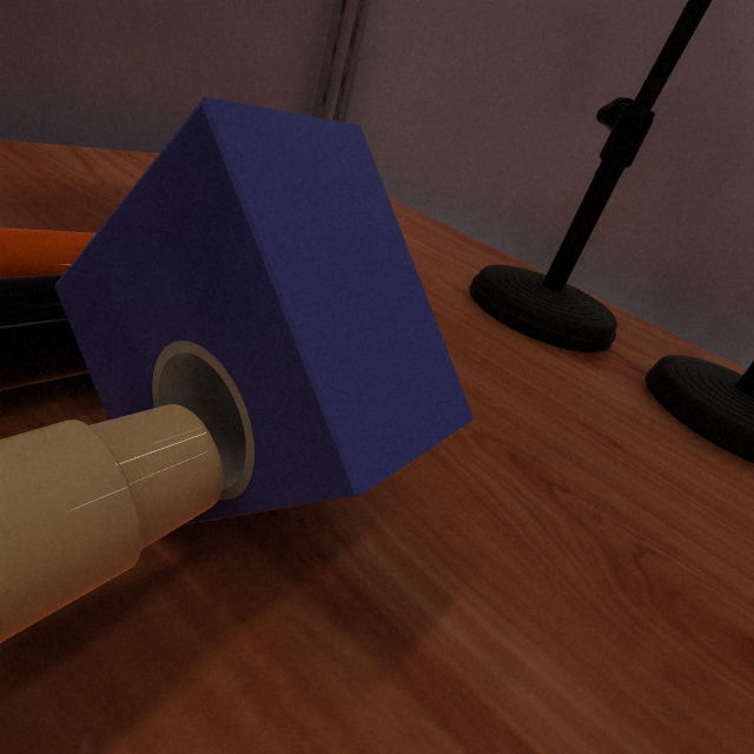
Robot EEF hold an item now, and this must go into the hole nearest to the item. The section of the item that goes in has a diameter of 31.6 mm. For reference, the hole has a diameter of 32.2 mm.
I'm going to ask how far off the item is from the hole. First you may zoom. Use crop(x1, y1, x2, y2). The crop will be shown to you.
crop(0, 270, 360, 630)
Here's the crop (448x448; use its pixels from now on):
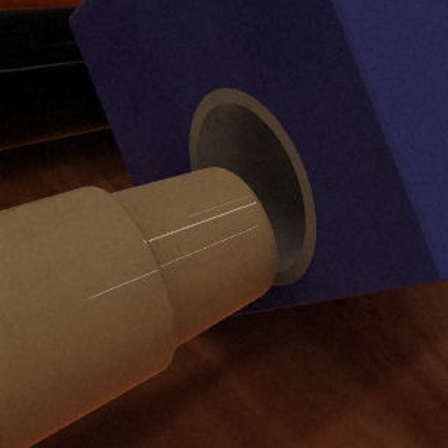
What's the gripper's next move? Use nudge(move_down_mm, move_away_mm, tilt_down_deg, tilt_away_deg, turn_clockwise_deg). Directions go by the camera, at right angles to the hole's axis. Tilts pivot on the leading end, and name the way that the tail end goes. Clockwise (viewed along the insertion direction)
nudge(-6.3, -3.7, 0, 0, 0)
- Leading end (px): [237, 230]
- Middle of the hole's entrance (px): [247, 189]
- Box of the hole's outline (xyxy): [197, 103, 305, 272]
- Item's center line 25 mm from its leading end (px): [94, 291]
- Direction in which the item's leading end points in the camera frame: [0.60, -0.25, 0.76]
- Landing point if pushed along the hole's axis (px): [250, 225]
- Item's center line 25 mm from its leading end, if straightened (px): [93, 290]
